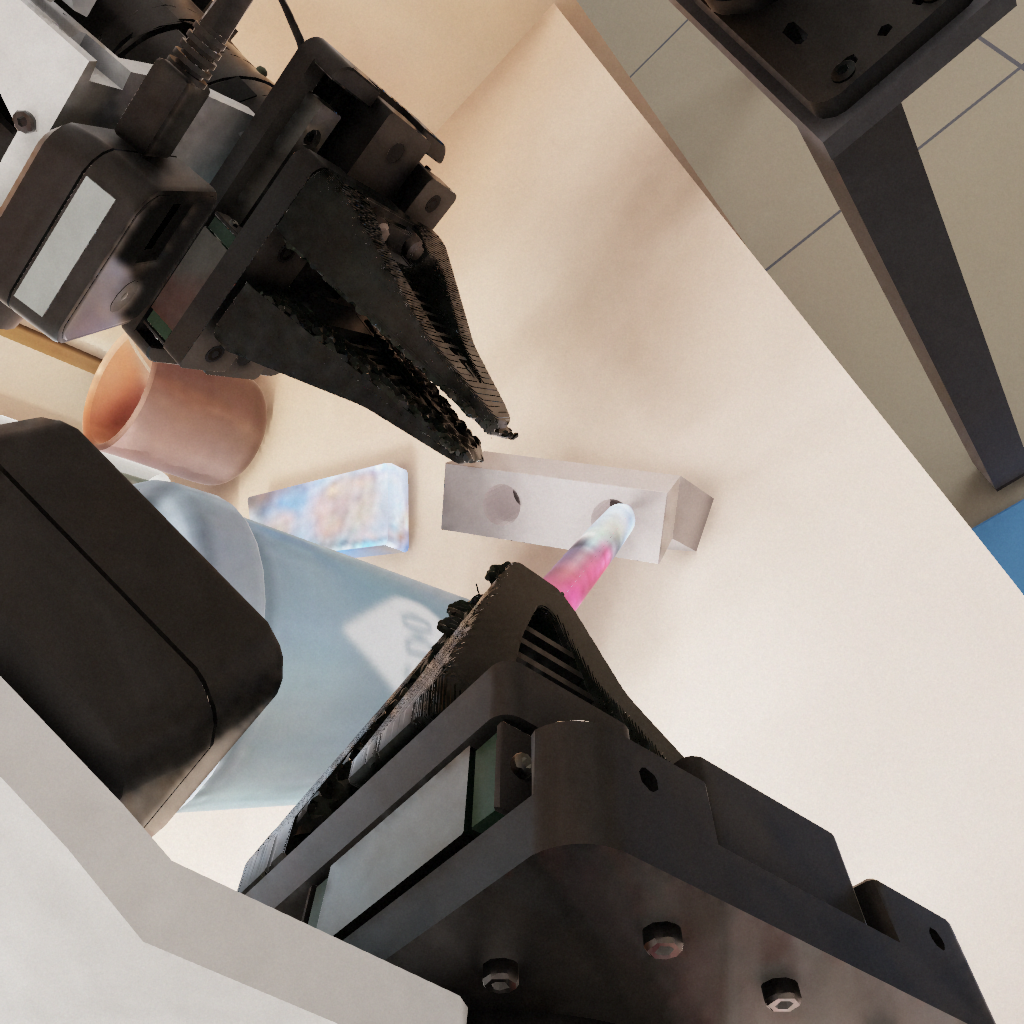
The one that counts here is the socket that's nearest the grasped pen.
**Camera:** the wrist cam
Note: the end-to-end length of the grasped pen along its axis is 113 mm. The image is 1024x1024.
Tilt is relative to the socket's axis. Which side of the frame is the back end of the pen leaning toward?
Left
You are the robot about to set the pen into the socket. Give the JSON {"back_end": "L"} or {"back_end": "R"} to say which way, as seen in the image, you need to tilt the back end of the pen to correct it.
{"back_end": "R"}
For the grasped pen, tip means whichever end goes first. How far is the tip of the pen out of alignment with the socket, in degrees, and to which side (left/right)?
3 degrees, right
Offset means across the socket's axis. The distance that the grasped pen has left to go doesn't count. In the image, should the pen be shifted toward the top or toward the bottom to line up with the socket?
Toward the bottom
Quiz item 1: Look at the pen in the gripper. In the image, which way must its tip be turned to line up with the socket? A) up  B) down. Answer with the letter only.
B
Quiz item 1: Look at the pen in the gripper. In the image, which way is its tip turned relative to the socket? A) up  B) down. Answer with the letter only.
A
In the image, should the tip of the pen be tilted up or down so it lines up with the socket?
down
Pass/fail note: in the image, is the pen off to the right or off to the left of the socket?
Off to the right
